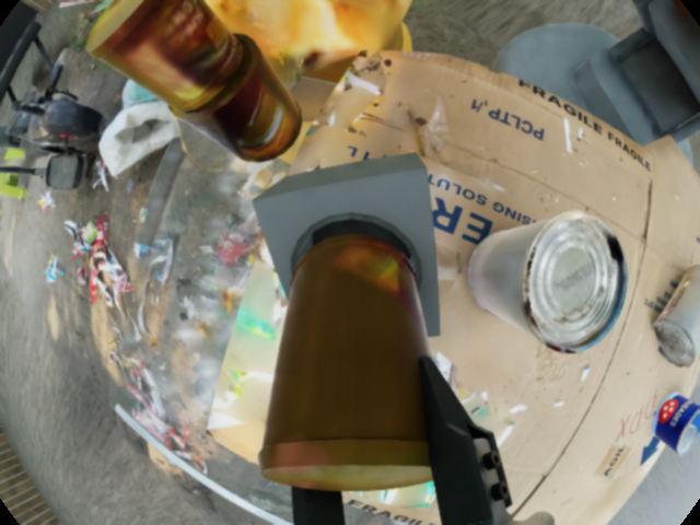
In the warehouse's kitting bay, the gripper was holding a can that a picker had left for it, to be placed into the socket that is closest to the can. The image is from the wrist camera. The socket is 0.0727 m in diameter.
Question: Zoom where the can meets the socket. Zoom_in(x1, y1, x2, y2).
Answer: zoom_in(220, 145, 600, 525)
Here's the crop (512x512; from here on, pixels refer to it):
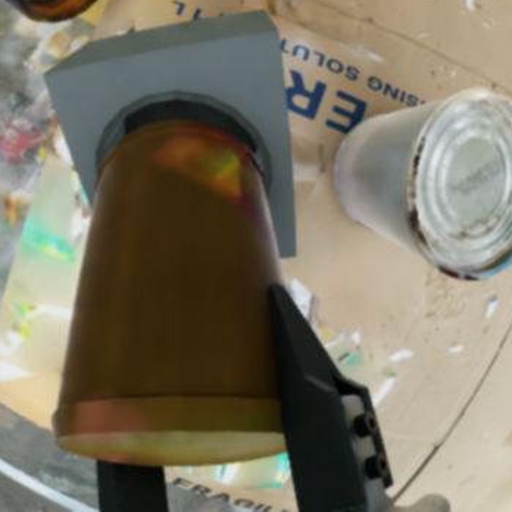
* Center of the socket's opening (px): (182, 177)
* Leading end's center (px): (180, 187)
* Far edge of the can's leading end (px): (168, 239)
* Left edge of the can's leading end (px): (97, 178)
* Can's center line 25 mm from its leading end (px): (181, 232)
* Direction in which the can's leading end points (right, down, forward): [0.00, -0.62, 0.78]
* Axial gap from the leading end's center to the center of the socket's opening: 7.9 mm
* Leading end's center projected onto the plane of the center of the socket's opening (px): (182, 177)
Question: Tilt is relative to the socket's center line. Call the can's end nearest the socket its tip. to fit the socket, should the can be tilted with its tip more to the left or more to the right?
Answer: right
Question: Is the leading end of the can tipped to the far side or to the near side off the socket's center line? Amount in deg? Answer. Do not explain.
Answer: 8° to the near side
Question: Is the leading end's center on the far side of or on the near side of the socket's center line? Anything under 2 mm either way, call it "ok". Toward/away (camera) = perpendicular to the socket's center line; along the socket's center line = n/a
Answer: ok
